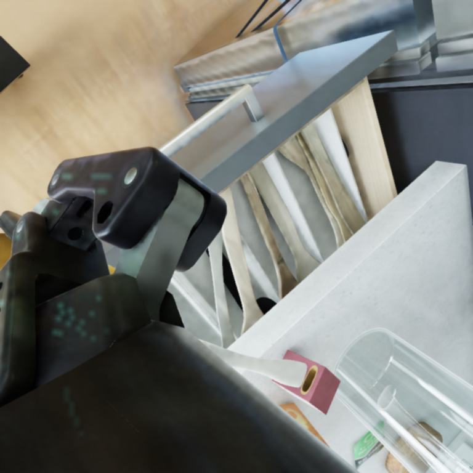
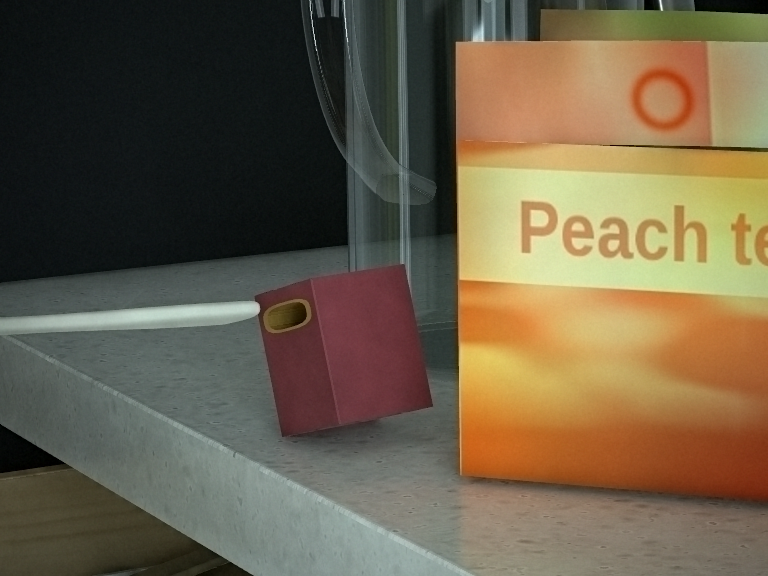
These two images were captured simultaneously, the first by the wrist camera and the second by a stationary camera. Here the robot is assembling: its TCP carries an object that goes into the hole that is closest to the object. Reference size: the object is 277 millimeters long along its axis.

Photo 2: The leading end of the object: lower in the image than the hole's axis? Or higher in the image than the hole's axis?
Higher
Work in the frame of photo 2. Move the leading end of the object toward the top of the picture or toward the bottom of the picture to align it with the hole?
Down
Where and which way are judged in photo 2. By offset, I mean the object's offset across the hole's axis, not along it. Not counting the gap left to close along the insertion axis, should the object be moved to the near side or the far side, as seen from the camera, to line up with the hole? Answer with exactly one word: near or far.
far
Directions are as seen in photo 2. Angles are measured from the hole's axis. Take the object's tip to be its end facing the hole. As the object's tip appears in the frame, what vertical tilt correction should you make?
Tip tilted up
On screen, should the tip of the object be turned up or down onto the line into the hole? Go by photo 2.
up
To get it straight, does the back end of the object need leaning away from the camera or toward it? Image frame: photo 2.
Away from the camera
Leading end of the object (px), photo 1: (303, 375)
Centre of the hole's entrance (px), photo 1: (309, 379)
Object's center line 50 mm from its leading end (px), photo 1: (272, 368)
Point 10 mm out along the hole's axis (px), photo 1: (304, 375)
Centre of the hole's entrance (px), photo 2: (287, 316)
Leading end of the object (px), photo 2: (240, 312)
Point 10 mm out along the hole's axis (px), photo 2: (261, 320)
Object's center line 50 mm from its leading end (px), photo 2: (129, 319)
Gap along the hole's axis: 18 mm
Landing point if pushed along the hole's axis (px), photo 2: (287, 305)
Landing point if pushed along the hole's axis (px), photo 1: (311, 382)
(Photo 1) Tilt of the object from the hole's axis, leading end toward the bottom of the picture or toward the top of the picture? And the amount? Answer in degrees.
Up, 13.5°
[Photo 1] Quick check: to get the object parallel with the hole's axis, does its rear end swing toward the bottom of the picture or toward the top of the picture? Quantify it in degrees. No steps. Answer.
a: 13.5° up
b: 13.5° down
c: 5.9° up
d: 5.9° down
a
